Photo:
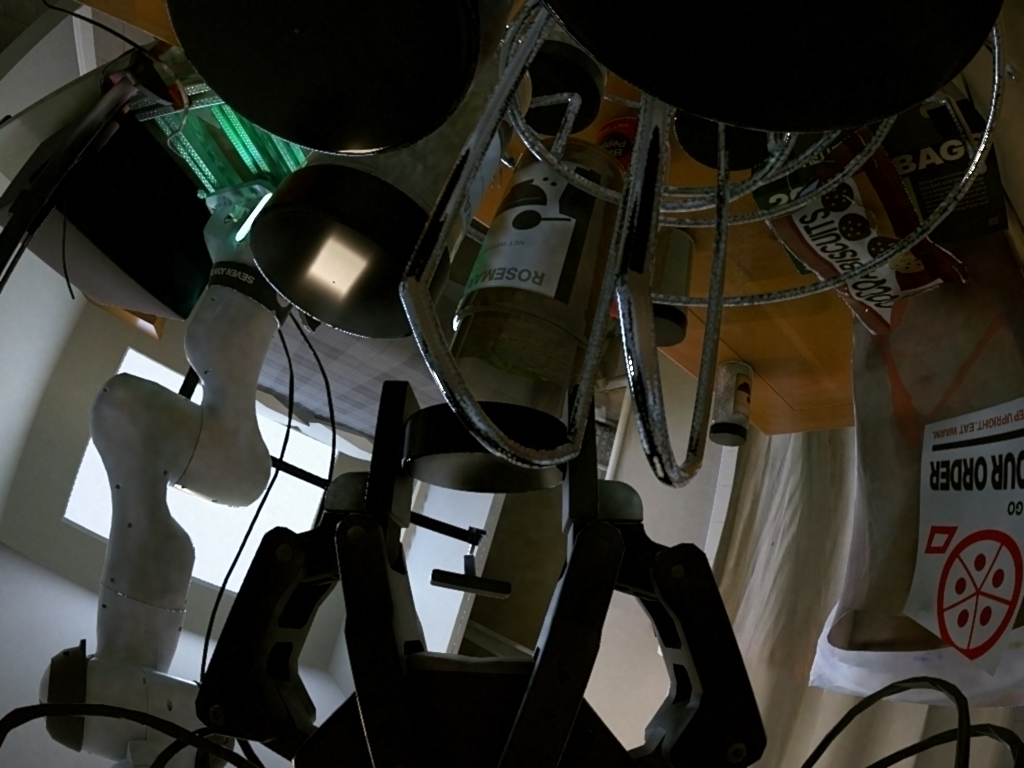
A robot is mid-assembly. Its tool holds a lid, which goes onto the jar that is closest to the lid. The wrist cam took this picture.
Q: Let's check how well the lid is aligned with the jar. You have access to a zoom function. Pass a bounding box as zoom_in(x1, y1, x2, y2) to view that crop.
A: zoom_in(410, 270, 680, 540)
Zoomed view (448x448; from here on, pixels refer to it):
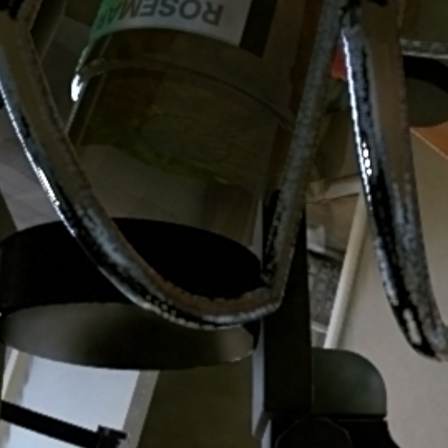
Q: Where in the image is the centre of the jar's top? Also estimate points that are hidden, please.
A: x=182, y=136
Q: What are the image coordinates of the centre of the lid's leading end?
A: x=128, y=269
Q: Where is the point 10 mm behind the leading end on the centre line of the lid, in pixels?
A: x=124, y=327
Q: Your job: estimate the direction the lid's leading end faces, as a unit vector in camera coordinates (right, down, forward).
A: [0.03, -0.90, 0.43]
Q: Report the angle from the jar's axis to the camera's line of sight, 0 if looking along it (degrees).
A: 66
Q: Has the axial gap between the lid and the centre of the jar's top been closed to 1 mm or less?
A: No
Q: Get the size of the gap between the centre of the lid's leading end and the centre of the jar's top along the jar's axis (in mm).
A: 26.1
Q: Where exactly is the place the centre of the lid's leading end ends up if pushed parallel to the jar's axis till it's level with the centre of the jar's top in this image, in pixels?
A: x=171, y=133
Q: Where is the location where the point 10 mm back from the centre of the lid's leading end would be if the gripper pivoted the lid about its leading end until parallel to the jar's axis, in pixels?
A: x=110, y=326
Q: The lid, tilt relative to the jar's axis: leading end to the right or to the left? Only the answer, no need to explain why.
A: Left
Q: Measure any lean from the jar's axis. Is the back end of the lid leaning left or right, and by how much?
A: Right, 13°
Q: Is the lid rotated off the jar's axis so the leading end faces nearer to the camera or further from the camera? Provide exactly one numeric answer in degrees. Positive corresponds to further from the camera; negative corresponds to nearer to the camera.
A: 6
